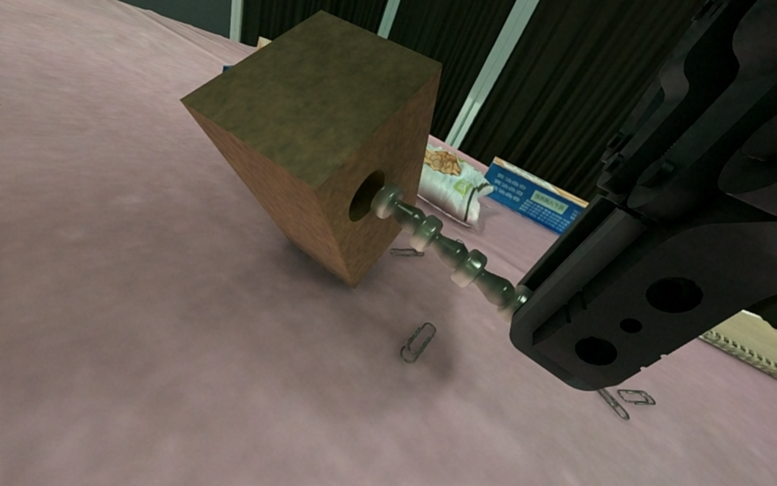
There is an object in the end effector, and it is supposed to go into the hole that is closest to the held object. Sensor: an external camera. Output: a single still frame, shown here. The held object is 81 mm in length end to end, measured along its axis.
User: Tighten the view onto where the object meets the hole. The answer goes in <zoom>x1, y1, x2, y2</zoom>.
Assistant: <zoom>260, 110, 450, 300</zoom>
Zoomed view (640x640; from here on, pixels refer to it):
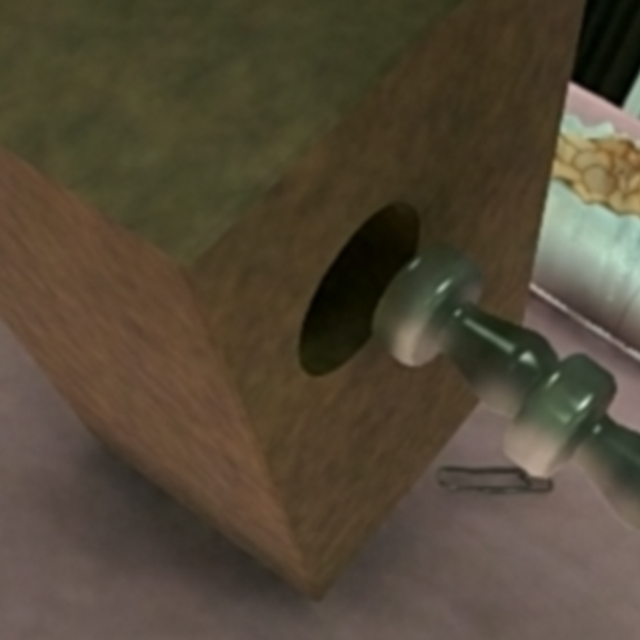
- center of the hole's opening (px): [361, 292]
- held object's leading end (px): [407, 289]
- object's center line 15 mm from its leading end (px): [531, 384]
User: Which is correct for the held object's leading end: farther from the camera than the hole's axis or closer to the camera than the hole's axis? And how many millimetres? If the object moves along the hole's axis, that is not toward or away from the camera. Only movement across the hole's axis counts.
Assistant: 5 mm farther
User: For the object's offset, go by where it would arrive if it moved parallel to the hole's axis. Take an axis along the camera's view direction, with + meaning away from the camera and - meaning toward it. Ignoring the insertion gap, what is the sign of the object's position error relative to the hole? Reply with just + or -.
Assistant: +
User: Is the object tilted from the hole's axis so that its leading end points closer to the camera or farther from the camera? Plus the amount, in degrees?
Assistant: 2 degrees closer
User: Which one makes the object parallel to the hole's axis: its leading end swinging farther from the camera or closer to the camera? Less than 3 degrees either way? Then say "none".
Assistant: none
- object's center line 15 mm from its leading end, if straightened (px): [539, 371]
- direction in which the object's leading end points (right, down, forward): [-0.76, -0.62, 0.19]
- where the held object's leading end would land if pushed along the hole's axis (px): [392, 279]
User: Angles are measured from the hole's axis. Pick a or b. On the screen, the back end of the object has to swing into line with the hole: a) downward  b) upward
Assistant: b
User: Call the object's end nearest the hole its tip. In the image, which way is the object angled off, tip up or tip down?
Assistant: Tip up
